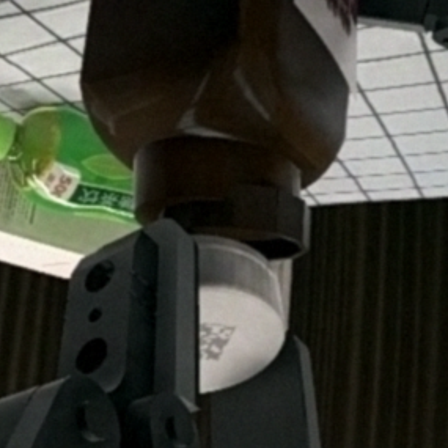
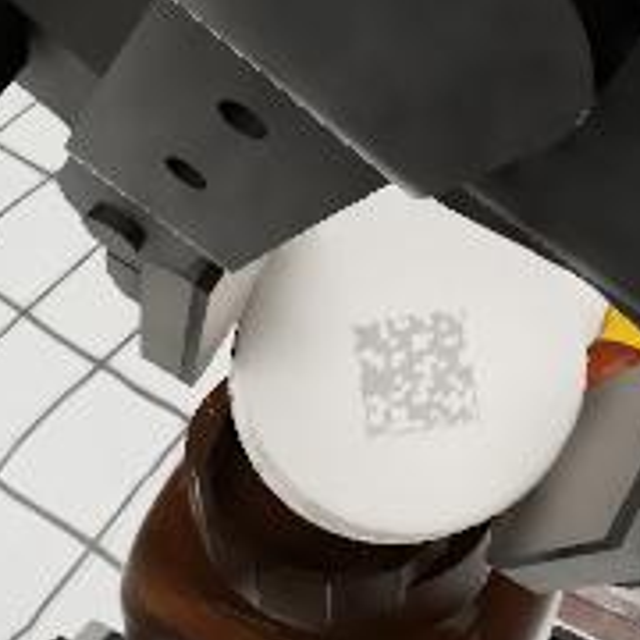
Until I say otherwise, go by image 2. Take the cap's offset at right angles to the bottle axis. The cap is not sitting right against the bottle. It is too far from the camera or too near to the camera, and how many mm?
Too far from the camera, by 5 mm.

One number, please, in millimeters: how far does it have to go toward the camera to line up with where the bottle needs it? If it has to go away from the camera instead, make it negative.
+5 mm

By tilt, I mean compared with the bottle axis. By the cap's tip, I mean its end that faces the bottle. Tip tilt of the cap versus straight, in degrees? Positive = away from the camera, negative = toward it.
+31°

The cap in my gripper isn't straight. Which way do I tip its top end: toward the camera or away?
Away from the camera.

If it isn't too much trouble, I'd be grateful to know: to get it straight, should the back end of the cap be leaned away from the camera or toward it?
Away

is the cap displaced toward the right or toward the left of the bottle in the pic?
toward the right

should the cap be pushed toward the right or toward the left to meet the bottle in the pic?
toward the left

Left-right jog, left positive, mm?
7 mm

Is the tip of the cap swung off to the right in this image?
No.

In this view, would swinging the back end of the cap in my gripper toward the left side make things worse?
No

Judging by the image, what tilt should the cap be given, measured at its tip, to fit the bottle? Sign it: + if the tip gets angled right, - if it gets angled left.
7°
